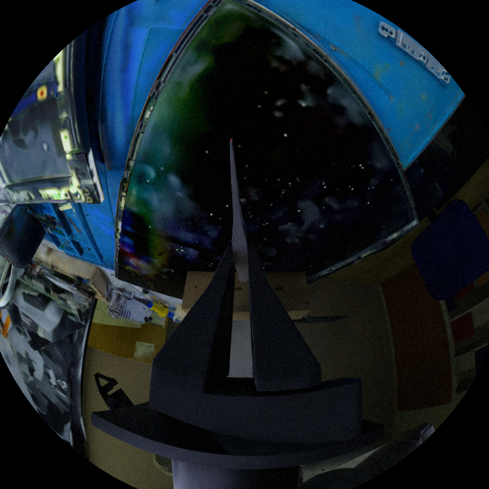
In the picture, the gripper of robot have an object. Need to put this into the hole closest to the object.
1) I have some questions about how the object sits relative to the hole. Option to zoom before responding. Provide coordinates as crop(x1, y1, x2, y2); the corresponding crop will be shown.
crop(190, 230, 290, 330)
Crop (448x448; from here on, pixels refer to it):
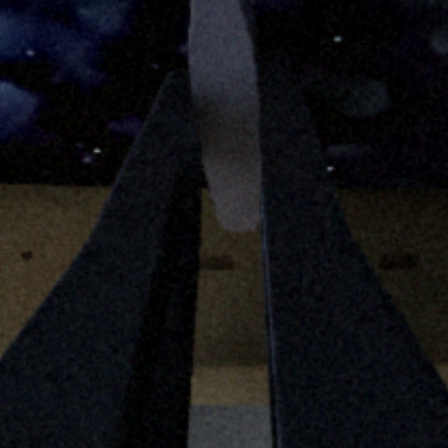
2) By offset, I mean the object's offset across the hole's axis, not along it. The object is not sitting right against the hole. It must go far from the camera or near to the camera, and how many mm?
Far from the camera, by 3.0 mm.
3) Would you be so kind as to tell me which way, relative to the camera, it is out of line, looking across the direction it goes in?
Toward the camera
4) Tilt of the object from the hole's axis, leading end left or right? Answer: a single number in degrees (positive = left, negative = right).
-1
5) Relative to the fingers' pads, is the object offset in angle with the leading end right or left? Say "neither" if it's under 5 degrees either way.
neither
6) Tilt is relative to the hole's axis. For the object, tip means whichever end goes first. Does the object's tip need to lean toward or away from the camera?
It needs to lean toward the camera.
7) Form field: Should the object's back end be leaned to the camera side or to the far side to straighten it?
The back end should be leaned 6° to the far side.
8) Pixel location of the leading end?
(240, 224)
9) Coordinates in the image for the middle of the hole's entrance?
(211, 261)
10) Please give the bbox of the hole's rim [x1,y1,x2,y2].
[188, 253, 233, 270]
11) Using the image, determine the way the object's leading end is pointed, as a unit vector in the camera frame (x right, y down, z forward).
[0.03, 0.49, 0.87]
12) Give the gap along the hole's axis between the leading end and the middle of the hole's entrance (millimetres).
24.6
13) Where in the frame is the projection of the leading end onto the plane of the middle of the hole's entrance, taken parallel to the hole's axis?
(242, 271)
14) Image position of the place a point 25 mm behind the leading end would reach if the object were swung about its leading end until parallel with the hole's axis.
(237, 161)
